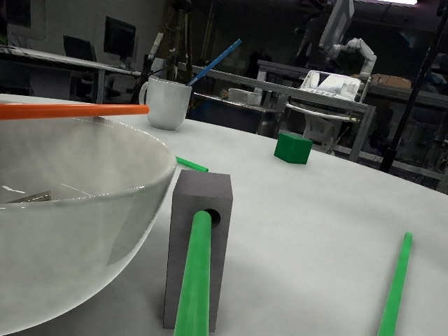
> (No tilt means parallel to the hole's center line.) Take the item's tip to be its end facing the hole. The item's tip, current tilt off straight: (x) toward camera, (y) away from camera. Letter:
y
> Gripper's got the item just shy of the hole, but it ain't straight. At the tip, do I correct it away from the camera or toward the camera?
Toward
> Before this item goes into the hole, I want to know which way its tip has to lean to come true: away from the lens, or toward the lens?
Toward the lens
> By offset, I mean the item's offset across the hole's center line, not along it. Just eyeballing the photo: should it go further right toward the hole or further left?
It should go further right.
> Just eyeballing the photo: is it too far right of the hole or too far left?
It's too far left.
